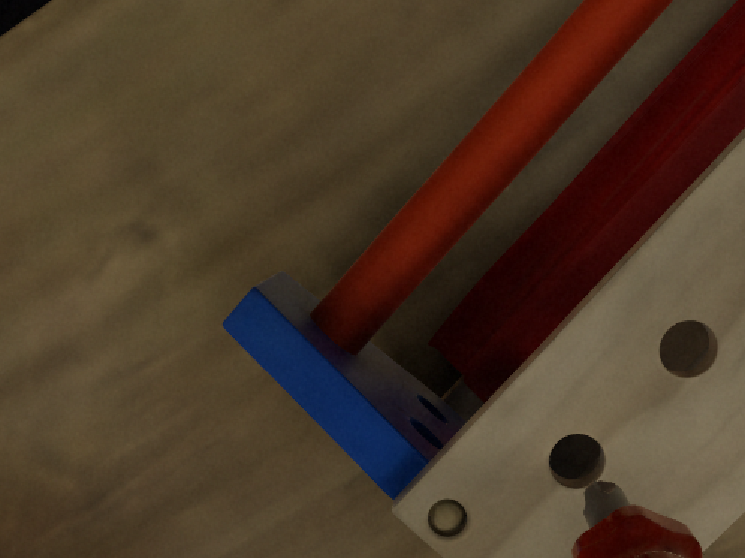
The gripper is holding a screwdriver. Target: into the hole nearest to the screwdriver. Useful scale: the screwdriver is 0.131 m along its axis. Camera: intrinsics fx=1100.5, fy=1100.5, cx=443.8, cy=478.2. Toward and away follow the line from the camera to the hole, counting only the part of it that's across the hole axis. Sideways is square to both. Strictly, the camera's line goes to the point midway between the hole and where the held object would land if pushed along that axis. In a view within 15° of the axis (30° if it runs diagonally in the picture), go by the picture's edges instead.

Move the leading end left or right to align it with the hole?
left
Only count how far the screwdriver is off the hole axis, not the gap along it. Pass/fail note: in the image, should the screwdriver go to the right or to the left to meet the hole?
To the left
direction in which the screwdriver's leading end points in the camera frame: [0.00, -0.28, 0.96]
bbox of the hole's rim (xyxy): [549, 434, 605, 488]
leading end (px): (596, 488)
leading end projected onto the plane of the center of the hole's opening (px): (583, 459)
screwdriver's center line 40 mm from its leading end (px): (623, 544)
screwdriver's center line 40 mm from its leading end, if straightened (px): (622, 541)
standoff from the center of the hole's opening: 28 mm
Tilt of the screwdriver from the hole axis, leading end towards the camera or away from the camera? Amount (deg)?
towards, 1°
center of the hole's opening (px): (577, 461)
